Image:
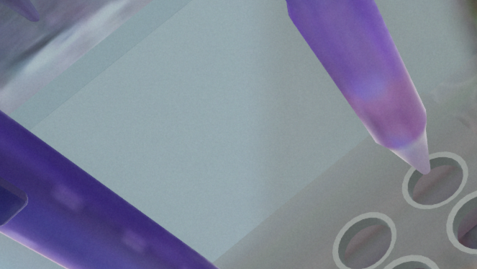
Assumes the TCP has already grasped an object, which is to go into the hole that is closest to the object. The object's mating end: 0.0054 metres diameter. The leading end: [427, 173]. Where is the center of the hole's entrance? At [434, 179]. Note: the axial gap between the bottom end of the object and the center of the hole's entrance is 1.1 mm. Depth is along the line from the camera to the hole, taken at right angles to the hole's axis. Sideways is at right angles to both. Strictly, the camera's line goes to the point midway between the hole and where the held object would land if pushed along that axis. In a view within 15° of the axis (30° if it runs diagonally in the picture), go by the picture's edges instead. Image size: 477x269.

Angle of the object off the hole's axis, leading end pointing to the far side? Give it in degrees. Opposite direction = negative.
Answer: 5
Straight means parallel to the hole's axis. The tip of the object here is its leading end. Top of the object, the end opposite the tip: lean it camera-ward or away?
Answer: Away
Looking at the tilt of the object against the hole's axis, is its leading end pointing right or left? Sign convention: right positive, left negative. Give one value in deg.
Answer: -1
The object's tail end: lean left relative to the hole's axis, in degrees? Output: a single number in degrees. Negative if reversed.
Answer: -1
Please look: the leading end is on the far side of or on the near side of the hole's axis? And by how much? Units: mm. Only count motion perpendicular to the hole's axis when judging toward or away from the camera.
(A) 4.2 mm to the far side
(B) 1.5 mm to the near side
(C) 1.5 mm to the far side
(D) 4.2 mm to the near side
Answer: C
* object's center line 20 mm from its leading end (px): [389, 108]
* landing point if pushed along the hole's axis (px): [429, 176]
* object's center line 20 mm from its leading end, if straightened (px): [384, 102]
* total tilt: 6°
